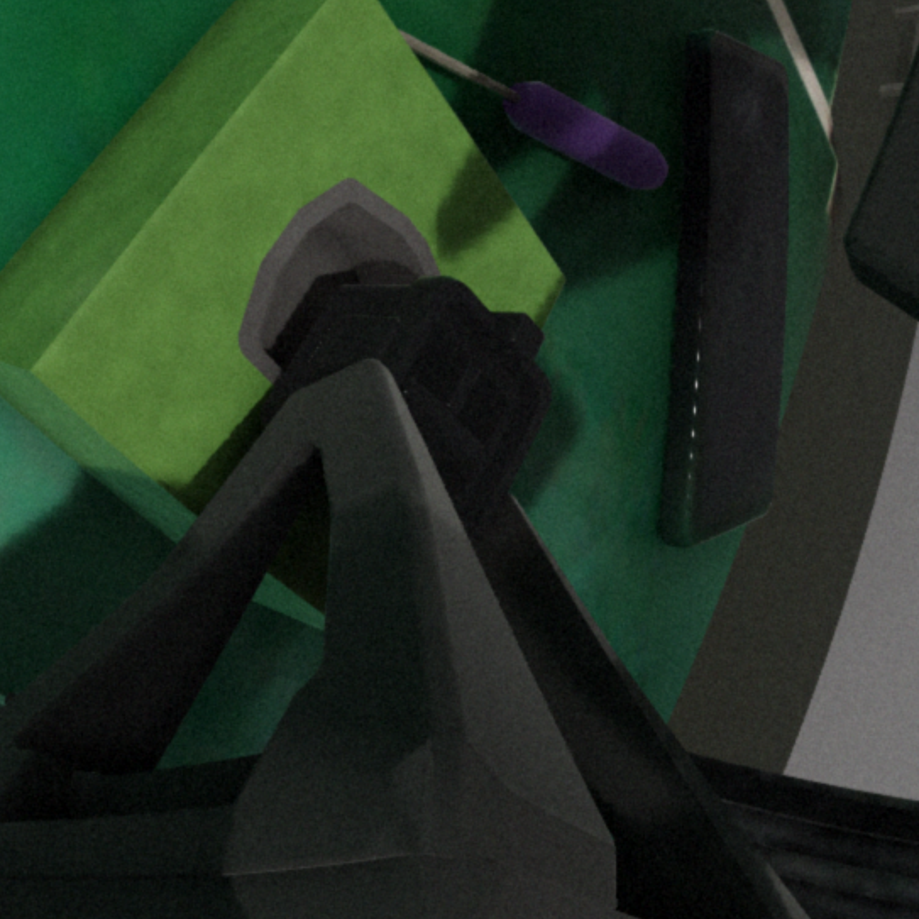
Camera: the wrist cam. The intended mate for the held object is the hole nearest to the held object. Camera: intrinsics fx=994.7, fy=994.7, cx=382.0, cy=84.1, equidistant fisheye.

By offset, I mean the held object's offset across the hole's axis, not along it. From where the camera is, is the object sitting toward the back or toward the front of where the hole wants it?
front

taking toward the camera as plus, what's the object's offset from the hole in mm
+1 mm

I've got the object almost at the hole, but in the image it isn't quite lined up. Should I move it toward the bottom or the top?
top

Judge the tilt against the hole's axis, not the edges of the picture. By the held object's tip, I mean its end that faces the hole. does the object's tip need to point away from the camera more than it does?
no

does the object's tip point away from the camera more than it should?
yes

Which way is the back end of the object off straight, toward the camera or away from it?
Toward the camera, by 3.7°.

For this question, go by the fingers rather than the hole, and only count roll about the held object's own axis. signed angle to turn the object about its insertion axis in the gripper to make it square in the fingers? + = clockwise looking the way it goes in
+2.3°
